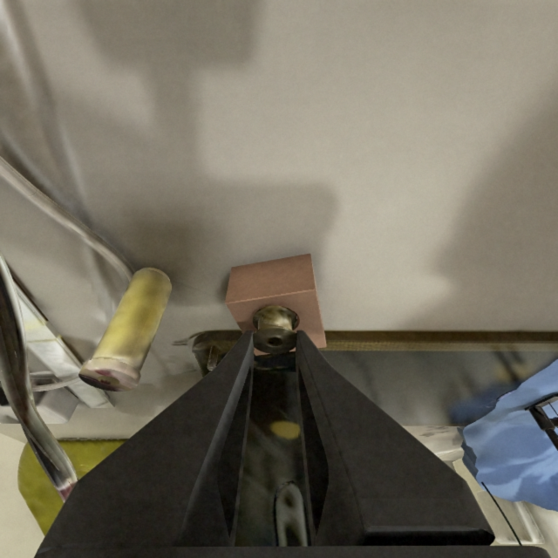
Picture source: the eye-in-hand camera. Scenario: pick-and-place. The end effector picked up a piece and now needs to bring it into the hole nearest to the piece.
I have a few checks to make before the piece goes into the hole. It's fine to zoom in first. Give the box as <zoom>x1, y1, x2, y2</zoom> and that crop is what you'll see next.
<zoom>230, 280, 330, 380</zoom>
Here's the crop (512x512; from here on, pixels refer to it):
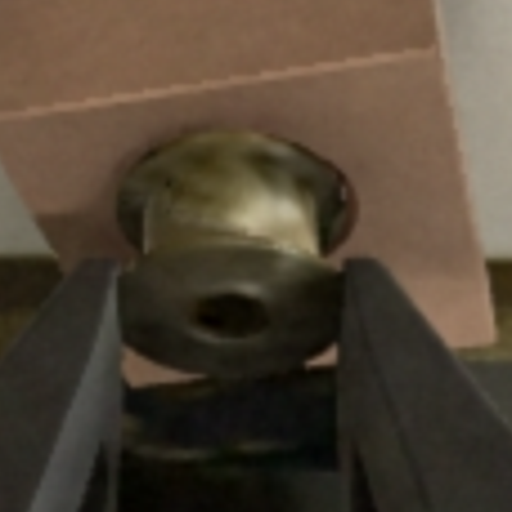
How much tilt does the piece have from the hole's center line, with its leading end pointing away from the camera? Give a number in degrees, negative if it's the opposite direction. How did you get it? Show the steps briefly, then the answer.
Leading end at (230, 204)
10 mm back along its center line: (230, 299)
If it were straight, that would be at (229, 301)
The difference has a component of 1.4 px closer to the camera
At about 6.5 px/mm, that's 1.4 / 6.5 = 0.2 mm
Its back end leans asin(0.2 / 10) = 1° that way, so its leading end points farther from the camera
Answer: 1
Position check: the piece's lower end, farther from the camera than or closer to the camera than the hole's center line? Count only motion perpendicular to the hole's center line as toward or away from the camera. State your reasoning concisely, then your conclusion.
Leading end at (230, 204), hole at (237, 212)
Gap along the axis ≈ 2.7 mm
Pushed straight in, it lands at (231, 180)
Its miss has a component of 32.3 px closer to the camera
Scale that way ≈ 6.52 px/mm
Offset = 32.3 / 6.52 = 5.0 mm
Answer: Closer
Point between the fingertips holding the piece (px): (230, 310)
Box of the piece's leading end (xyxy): [116, 130, 345, 270]
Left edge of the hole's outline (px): (116, 211)
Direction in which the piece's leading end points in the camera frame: [-0.01, -0.69, 0.72]
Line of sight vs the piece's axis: 53°
